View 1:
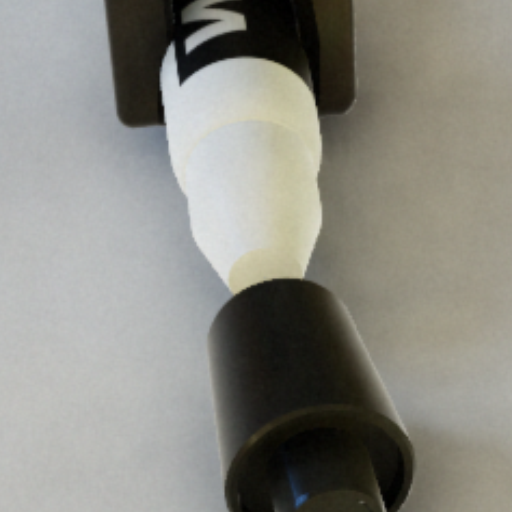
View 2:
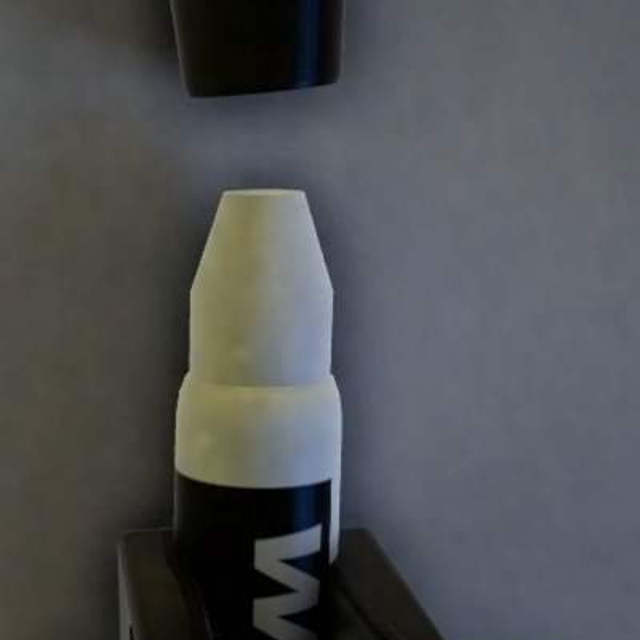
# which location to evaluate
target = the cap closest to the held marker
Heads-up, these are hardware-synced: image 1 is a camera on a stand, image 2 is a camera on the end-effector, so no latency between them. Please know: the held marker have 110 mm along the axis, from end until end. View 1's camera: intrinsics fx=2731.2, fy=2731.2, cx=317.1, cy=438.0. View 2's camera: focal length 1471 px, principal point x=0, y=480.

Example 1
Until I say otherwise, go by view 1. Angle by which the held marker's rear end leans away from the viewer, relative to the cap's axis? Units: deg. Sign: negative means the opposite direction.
-1
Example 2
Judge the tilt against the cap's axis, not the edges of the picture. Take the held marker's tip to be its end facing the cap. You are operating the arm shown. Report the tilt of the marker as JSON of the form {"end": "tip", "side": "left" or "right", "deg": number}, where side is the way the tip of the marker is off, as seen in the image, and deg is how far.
{"end": "tip", "side": "left", "deg": 5}
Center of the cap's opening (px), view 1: x=278, y=337
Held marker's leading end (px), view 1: x=265, y=277
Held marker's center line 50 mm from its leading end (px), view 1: x=226, y=15
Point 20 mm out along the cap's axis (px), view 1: x=246, y=226
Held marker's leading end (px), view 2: x=263, y=192
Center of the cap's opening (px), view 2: x=262, y=85
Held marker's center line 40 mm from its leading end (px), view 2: x=253, y=569
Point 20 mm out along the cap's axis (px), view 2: x=272, y=285
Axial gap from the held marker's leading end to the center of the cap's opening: 10.4 mm
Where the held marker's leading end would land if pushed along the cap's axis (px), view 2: x=258, y=86
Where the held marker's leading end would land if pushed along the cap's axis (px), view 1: x=282, y=336
